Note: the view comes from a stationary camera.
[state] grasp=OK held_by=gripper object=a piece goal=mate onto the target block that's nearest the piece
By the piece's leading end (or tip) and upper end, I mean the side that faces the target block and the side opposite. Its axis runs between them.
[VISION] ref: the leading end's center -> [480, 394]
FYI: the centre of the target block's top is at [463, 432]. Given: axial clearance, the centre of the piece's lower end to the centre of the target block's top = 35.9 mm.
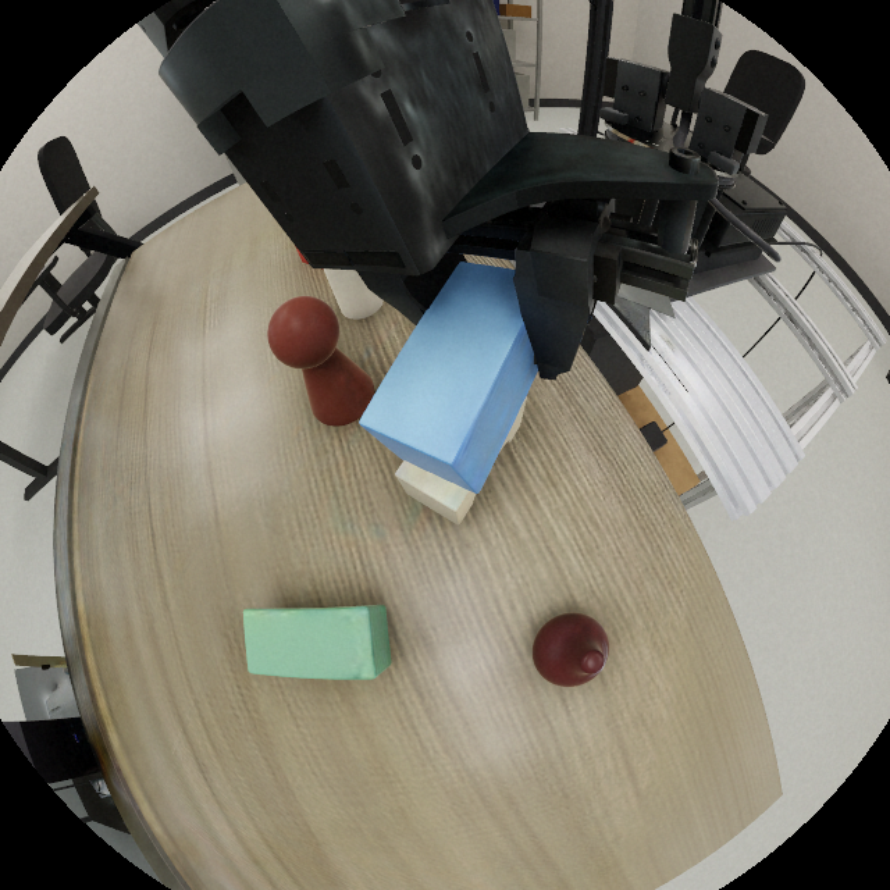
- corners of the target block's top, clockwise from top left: [469, 366], [529, 394], [456, 512], [392, 474]
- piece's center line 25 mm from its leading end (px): [458, 349]
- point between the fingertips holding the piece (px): [507, 335]
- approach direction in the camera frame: [0.07, 0.39, 0.92]
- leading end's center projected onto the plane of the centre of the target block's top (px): [478, 440]
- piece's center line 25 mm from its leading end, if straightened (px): [480, 345]
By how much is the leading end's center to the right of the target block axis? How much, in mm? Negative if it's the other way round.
6
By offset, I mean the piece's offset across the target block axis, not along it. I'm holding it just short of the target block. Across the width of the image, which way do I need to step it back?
To the left.
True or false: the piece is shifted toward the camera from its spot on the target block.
True
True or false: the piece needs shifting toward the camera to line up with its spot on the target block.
False
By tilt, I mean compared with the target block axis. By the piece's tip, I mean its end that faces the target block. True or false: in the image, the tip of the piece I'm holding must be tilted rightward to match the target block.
False
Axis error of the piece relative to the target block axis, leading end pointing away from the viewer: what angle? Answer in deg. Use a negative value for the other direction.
1
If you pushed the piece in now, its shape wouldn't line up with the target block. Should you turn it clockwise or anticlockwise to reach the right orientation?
Turn it clockwise.
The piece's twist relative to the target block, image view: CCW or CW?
CCW
